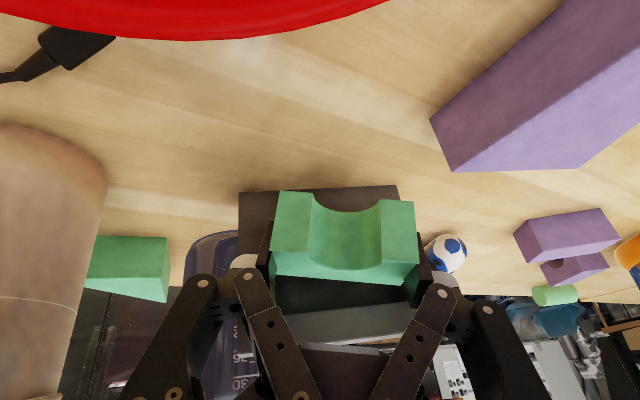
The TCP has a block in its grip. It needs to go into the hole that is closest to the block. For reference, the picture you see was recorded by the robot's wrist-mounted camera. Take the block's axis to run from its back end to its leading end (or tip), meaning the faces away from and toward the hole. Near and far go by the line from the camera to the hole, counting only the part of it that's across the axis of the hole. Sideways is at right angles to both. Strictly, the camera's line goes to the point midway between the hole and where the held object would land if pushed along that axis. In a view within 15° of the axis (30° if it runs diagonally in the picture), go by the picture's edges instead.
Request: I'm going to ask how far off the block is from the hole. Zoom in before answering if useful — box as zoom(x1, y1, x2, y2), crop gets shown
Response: zoom(190, 120, 470, 400)
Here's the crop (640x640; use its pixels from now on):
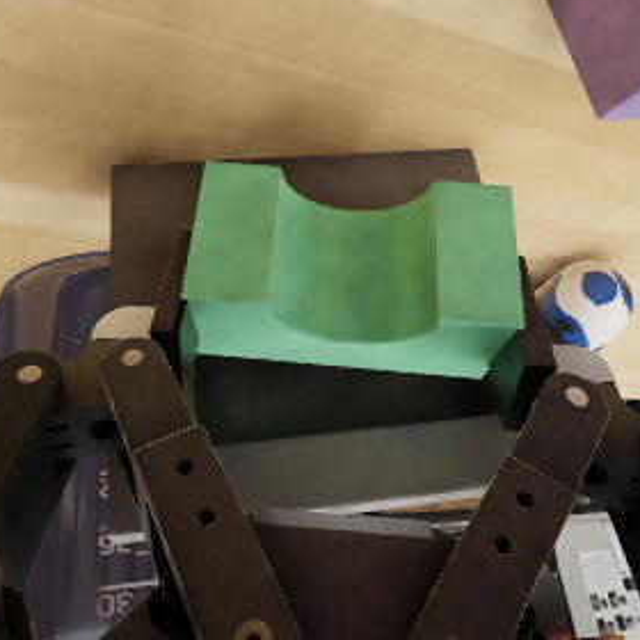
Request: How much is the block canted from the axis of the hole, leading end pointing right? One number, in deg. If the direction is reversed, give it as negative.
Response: +4
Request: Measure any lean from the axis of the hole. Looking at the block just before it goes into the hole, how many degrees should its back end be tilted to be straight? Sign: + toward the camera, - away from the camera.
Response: -2°
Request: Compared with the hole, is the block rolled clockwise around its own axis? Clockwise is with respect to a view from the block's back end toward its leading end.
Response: Yes
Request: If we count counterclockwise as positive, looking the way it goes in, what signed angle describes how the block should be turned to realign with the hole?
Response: 12°
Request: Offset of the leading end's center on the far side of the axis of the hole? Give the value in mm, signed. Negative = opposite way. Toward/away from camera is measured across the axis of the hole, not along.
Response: +11.0
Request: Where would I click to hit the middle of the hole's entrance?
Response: [340, 351]
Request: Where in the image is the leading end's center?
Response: [341, 300]
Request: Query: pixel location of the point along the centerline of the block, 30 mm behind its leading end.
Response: [352, 250]
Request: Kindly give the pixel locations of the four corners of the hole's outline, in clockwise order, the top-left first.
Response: [188, 290], [460, 269], [499, 414], [196, 448]
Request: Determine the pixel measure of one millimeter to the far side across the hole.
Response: 3.6
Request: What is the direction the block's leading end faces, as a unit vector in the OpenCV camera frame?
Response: [-0.03, 0.53, 0.85]
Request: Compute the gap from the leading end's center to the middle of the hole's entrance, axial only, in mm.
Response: 5.7 mm
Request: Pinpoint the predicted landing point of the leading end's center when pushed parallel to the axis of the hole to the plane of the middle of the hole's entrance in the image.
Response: [338, 308]
